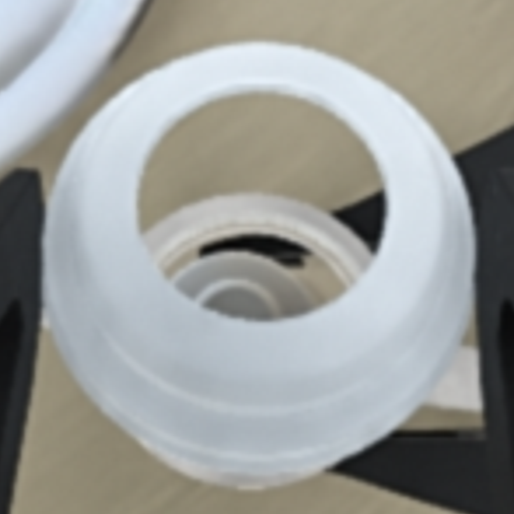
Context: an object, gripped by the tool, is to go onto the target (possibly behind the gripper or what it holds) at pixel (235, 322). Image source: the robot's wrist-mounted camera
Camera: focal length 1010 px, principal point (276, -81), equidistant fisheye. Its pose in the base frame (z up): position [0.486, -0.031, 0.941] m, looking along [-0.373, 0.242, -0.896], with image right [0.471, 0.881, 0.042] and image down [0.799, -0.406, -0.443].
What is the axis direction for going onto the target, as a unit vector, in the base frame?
[0.00, 0.00, -1.00]

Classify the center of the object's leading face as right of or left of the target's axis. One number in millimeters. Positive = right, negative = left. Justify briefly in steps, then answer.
Lower end at (258, 261), target at (235, 322)
Gap along the axis ≈ 10.2 mm
Pushed straight on, it lands at (256, 270)
Its miss has a component of 19.9 px right
Scale that way ≈ 7.8 px/mm
Offset = 19.9 / 7.8 = 2.6 mm
Answer: +2.6

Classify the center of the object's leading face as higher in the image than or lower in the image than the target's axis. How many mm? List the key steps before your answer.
Lower end at (258, 261), target at (235, 322)
Gap along the axis ≈ 10.2 mm
Pushed straight on, it lands at (256, 270)
Its miss has a component of 52.7 px up in the image
Scale that way ≈ 7.59 px/mm
Offset = 52.7 / 7.59 = 6.9 mm
Answer: 6.9 mm higher

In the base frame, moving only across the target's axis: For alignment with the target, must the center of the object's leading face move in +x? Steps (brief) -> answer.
Move right ≈ -2.6 mm, along [0.47, 0.88, 0.00]
Move down in the image ≈ 6.9 mm, along [0.88, -0.47, 0.00]
x: -2.6 × 0.47 + 6.9 × 0.88 = 4.9 mm
Answer: yes

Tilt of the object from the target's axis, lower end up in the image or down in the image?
down

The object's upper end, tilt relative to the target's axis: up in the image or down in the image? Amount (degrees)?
8 degrees up

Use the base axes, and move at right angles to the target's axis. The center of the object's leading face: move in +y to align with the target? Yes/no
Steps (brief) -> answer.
Move right ≈ -2.6 mm, along [0.47, 0.88, 0.00]
Move down in the image ≈ 6.9 mm, along [0.88, -0.47, 0.00]
y: -2.6 × 0.88 + 6.9 × -0.47 = -5.5 mm
Answer: no

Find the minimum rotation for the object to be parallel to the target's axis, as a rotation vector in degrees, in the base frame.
[4, 8, 0]

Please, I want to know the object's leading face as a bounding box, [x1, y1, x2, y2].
[44, 70, 470, 473]

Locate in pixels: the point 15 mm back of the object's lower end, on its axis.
(261, 223)

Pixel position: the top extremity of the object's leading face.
(258, 69)

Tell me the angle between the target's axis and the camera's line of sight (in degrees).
3

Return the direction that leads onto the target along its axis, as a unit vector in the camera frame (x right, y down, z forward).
[-0.04, 0.44, 0.90]

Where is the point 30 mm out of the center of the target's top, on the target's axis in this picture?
(236, 305)

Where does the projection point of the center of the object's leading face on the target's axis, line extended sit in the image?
(236, 317)

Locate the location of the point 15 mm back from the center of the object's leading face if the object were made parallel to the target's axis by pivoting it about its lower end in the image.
(261, 244)

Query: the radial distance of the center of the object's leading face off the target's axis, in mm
7.4
